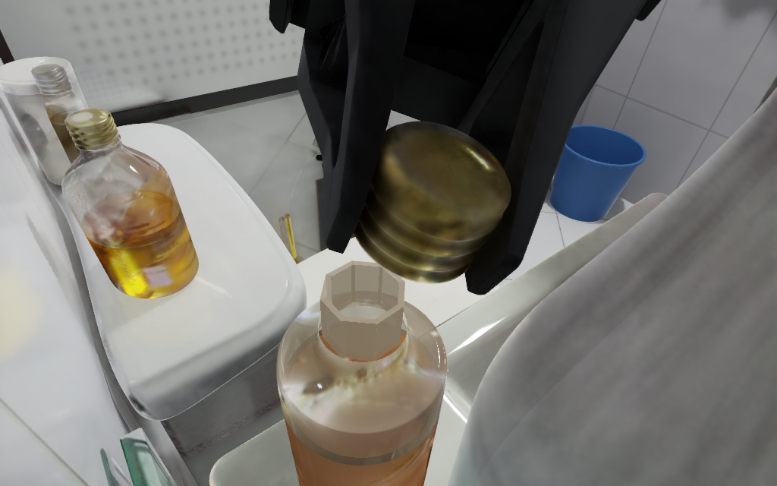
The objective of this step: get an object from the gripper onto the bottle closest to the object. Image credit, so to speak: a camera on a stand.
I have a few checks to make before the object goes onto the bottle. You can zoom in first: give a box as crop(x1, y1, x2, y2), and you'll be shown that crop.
crop(280, 70, 610, 400)
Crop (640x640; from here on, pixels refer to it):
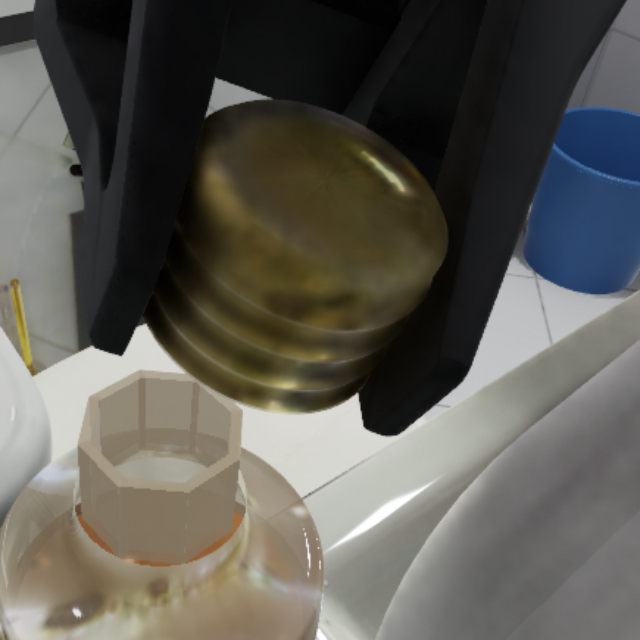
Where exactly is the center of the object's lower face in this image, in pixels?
[260, 310]
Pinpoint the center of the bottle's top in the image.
[162, 427]
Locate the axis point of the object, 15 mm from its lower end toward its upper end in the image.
[316, 203]
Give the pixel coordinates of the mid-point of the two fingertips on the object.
[271, 369]
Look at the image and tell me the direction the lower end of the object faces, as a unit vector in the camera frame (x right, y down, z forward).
[-0.31, 0.64, 0.71]
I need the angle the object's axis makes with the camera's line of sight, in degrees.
48°
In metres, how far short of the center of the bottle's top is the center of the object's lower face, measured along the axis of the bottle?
0.0218 m
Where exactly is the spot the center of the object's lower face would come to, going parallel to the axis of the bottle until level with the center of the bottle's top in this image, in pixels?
[243, 450]
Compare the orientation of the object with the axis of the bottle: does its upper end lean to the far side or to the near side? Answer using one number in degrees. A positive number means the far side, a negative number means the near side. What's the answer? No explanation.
-6
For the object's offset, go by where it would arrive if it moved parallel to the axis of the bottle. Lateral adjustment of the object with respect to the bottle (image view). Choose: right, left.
Left
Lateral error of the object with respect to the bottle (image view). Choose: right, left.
Right
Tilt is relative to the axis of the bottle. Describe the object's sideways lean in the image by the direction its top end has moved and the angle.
Right, 15°
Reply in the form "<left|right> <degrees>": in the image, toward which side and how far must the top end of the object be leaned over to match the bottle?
left 15
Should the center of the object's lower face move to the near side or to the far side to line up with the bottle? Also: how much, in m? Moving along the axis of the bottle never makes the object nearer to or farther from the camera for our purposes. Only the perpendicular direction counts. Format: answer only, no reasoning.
far side, 0.0028 m
